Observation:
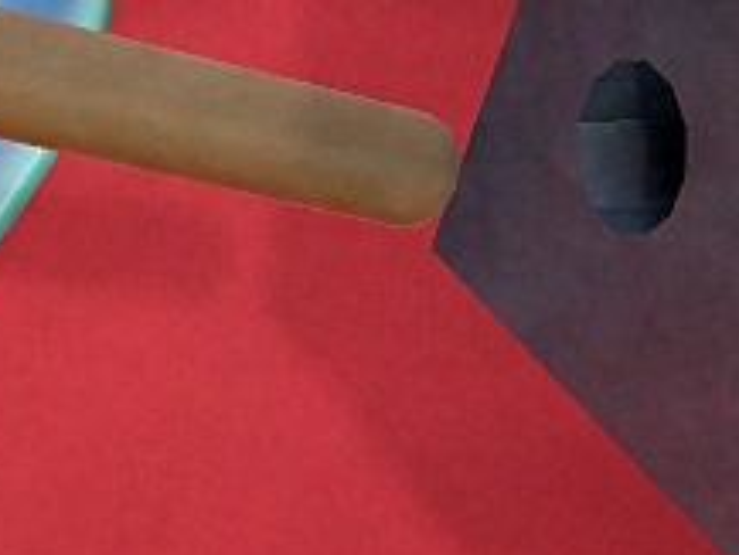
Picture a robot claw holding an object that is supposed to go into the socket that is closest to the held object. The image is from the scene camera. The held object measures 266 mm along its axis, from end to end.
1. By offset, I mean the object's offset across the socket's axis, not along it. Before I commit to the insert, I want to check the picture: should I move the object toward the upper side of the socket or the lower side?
Move it toward the upper side in the picture.
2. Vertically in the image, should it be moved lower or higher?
Higher
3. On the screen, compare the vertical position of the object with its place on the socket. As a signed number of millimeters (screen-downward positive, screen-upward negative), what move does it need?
-1.0 mm
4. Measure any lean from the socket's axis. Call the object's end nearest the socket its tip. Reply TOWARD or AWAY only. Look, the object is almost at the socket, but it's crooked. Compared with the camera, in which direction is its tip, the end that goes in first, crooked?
AWAY
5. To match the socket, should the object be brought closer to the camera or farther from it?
Closer
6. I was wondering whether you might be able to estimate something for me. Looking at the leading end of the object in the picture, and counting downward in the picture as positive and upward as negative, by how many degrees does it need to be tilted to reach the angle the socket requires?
-8.6°
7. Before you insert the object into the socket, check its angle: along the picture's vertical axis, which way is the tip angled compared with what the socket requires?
Down
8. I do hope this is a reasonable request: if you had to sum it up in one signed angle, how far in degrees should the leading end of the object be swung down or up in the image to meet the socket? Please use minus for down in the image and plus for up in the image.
+8.6°
